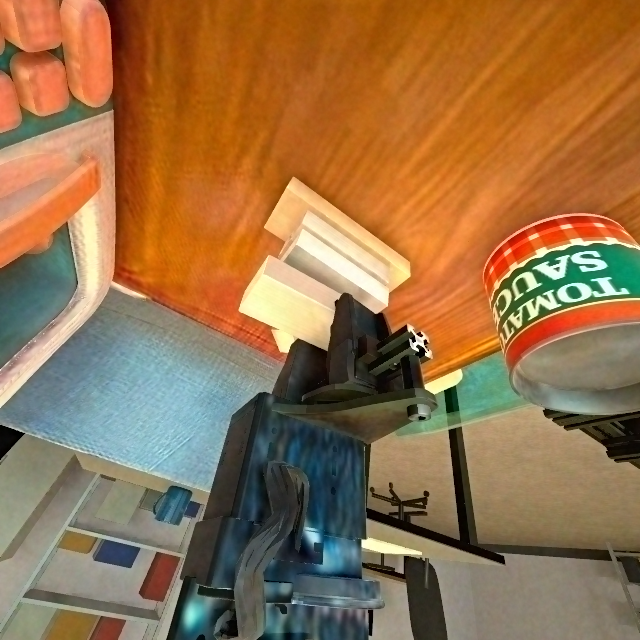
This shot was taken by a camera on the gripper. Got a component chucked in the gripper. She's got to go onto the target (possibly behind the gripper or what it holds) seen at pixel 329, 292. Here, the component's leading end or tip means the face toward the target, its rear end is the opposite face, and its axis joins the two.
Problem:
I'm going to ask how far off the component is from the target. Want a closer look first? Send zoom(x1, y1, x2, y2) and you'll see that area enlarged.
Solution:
zoom(190, 180, 480, 470)
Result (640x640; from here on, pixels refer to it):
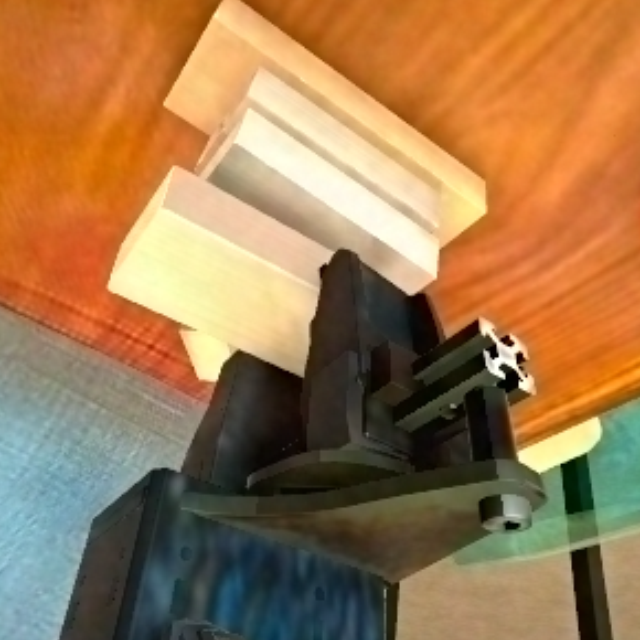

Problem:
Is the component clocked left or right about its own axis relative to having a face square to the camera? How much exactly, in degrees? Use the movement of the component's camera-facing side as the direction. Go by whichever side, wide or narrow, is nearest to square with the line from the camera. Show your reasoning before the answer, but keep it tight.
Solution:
Across its leading end, its midline runs from [145, 206] to [359, 316]
Square to the camera, that would run from [134, 248] to [384, 283]
So it's rolled about 26° right
Answer: 26° right

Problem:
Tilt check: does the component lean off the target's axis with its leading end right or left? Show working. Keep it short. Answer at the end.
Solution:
Leading end at [260, 265]
10 mm back along its center line: [256, 296]
If it were straight, that would be at [251, 295]
The difference has a component of 5.0 px right
At about 4.3 px/mm, that's 5.0 / 4.3 = 1.2 mm
Its rear end leans asin(1.2 / 10) = 7° that way, so its leading end points left
Answer: Left

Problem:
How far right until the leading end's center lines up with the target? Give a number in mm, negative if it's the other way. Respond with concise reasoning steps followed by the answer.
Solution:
Leading end at [260, 265], target at [307, 247]
Gap along the axis ≈ 9.8 mm
Pushed straight on, it lands at [268, 239]
Its miss has a component of 39.5 px left
Scale that way ≈ 3.95 px/mm
Offset = 39.5 / 3.95 = 10.0 mm
Answer: 10.0

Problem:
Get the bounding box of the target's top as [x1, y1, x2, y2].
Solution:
[176, 139, 439, 331]

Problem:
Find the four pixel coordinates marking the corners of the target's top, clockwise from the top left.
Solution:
[234, 139], [439, 278], [364, 331], [176, 217]

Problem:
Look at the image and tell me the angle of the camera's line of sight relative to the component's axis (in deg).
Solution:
45

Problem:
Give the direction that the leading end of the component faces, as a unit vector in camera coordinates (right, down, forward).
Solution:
[0.07, -0.75, 0.66]

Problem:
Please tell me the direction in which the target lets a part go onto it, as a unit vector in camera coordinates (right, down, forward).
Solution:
[0.19, -0.73, 0.65]

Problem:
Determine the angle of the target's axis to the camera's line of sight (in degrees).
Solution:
43

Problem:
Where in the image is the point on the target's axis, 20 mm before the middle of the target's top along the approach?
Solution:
[293, 305]
